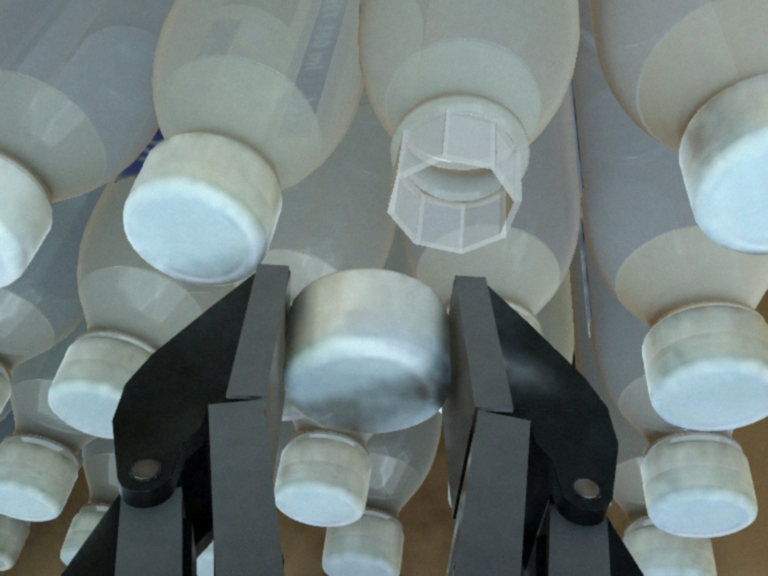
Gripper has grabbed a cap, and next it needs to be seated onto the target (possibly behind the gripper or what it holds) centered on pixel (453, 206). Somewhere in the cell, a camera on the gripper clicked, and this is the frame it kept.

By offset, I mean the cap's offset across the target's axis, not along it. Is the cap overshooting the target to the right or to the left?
left
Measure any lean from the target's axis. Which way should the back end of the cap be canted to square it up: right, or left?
It should be canted left.
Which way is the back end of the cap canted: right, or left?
It's canted right.
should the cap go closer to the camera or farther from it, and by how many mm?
closer to the camera, 17 mm
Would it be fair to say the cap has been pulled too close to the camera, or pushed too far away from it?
pushed
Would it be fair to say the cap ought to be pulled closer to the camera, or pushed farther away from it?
pulled
